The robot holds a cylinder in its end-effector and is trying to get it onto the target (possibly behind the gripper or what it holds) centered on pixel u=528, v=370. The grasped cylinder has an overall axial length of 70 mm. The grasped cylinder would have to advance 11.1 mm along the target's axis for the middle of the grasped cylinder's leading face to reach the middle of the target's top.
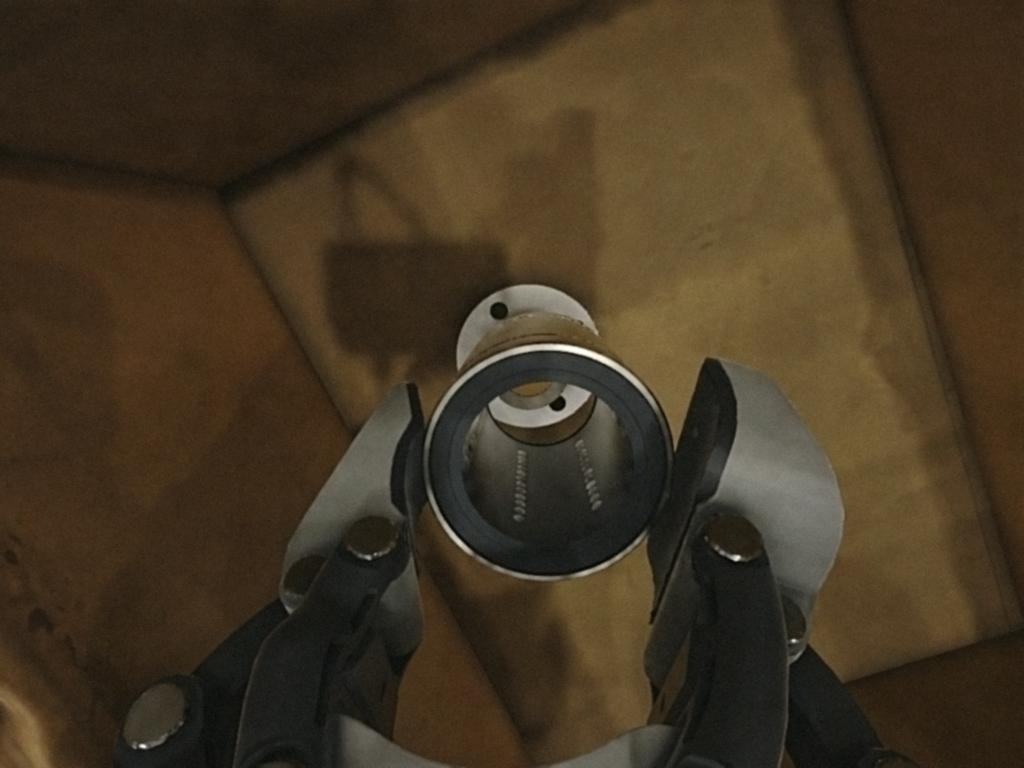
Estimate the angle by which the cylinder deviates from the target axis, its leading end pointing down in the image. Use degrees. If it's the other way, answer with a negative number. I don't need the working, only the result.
3

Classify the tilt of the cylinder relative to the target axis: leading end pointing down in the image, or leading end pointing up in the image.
Down

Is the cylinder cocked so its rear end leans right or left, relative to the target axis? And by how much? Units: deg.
1° right

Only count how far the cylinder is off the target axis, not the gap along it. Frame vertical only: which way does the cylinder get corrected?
Toward the top

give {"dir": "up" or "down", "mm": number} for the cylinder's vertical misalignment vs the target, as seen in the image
{"dir": "down", "mm": 4.3}
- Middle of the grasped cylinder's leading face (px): [540, 391]
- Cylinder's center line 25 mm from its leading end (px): [542, 410]
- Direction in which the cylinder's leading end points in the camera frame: [0.03, -0.21, 0.98]
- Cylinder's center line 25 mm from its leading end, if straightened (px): [541, 415]
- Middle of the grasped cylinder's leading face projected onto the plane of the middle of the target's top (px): [540, 382]
